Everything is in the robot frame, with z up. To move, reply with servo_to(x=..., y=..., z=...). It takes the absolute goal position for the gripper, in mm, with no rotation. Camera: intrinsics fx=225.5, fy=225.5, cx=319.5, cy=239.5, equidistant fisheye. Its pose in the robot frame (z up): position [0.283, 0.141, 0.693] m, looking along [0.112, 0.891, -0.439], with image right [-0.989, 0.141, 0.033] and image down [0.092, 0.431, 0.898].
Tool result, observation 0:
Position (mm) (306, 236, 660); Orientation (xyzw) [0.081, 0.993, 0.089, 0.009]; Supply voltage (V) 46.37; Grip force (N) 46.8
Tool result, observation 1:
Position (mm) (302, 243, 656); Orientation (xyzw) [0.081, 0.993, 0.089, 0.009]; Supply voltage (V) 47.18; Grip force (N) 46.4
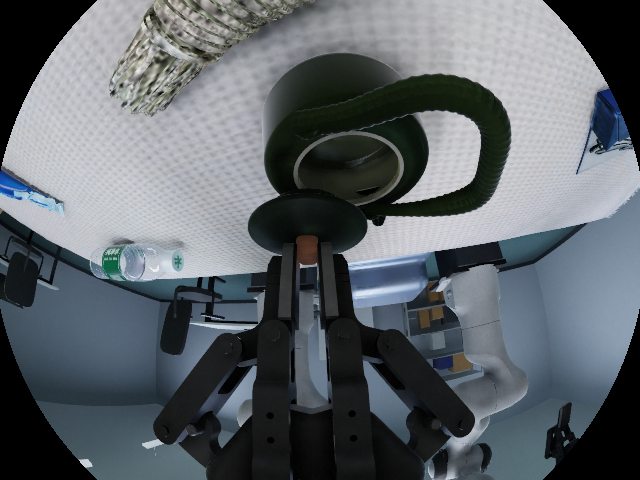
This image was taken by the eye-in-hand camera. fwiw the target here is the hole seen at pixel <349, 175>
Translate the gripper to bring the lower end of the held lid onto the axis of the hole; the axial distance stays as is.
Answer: servo_to(x=278, y=229, z=656)
